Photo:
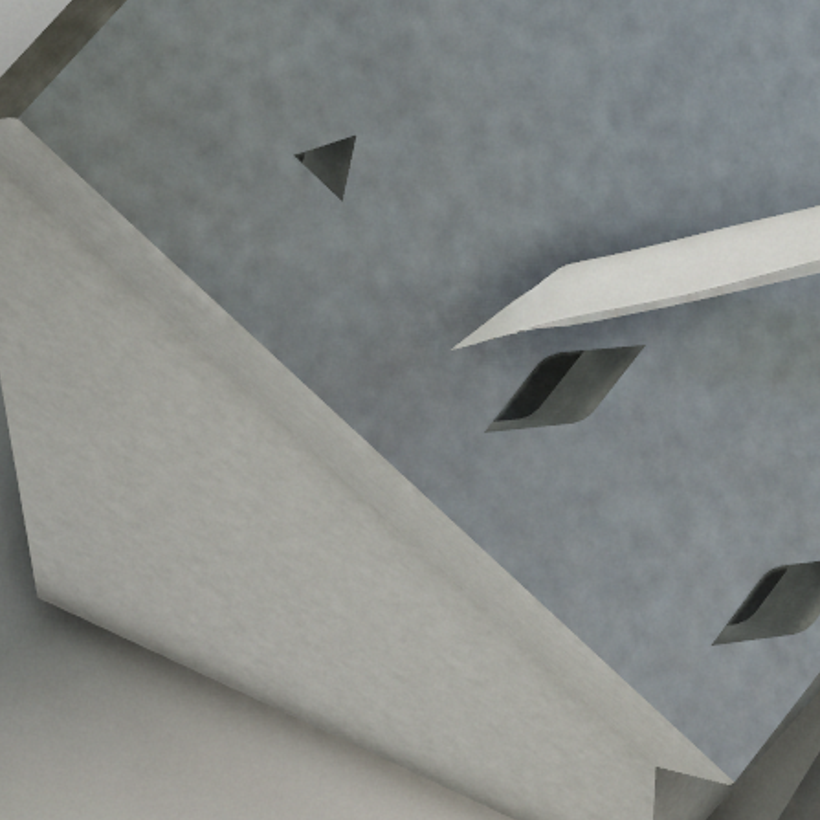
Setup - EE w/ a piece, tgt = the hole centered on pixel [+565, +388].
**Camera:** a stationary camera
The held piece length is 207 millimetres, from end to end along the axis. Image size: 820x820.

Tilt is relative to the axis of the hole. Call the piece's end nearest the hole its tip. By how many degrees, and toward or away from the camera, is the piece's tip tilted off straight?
11.1 degrees, toward the camera.

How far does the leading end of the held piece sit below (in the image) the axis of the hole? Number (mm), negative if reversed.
-6

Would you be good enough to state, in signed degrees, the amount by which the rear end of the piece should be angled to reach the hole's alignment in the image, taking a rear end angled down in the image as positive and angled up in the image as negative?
+8.3°

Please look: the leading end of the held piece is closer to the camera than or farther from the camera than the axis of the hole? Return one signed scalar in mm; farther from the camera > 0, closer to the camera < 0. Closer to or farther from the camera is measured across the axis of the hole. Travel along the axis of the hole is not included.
-8

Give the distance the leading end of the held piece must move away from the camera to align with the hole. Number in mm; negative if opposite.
+8
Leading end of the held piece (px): (511,306)
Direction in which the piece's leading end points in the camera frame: [-0.66, 0.16, 0.73]
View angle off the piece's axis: 34.0°
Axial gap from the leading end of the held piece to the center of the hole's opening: 7 mm
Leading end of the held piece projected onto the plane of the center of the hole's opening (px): (477,305)
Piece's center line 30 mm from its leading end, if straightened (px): (676,309)
